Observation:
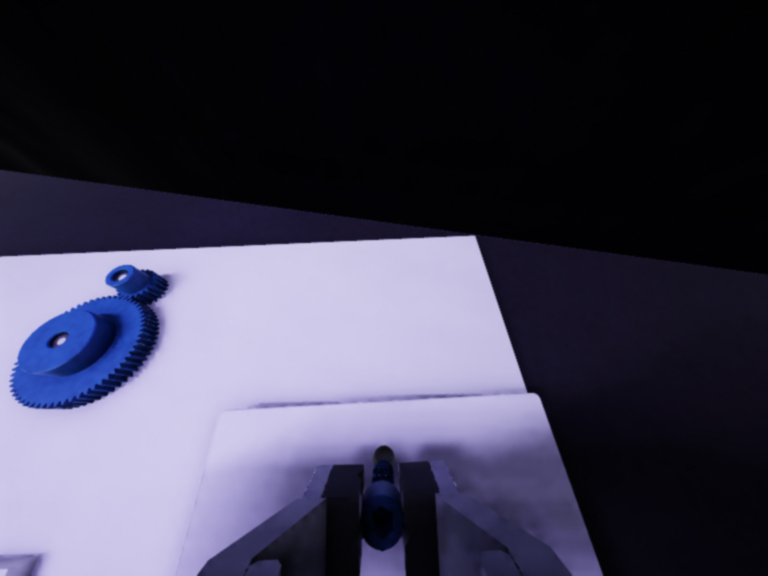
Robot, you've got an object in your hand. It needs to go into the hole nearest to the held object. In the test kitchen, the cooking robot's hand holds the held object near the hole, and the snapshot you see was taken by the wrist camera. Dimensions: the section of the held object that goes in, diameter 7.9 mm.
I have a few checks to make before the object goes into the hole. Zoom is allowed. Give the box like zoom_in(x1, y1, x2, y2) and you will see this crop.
zoom_in(330, 430, 450, 550)
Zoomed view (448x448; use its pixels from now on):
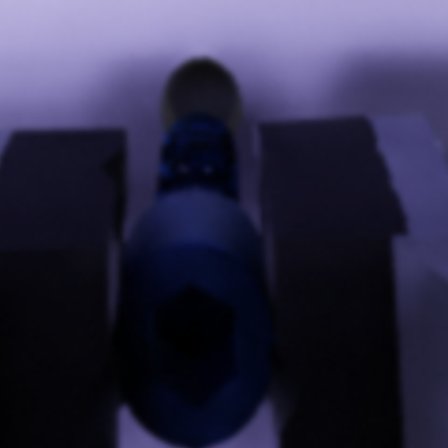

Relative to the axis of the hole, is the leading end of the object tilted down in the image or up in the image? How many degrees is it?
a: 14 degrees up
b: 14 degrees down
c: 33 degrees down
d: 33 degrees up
a

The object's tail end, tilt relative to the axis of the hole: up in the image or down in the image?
down

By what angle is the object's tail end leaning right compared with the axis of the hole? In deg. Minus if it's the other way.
0

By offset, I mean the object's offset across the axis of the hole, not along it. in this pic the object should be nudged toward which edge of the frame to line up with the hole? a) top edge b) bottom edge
a

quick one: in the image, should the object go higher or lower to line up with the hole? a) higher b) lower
a

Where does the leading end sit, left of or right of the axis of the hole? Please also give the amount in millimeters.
0.2 mm left

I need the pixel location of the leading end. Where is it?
(199, 154)

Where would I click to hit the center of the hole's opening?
(201, 106)

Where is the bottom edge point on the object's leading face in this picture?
(199, 199)

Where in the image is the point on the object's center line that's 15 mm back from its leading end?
(196, 239)

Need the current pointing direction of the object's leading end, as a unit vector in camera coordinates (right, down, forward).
[0.01, 0.28, 0.96]

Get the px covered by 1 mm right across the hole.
8.8

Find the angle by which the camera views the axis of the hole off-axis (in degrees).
7

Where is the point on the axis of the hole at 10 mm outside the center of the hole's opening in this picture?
(200, 121)

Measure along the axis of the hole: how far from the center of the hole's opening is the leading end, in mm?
Can't tell exactly from nearly end-on: about 0 to 9 mm. A side view would help.

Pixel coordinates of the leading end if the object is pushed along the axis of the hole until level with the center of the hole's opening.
(199, 143)

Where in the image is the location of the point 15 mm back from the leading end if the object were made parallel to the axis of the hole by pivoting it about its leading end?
(197, 188)

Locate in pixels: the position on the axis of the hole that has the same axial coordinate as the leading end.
(201, 114)
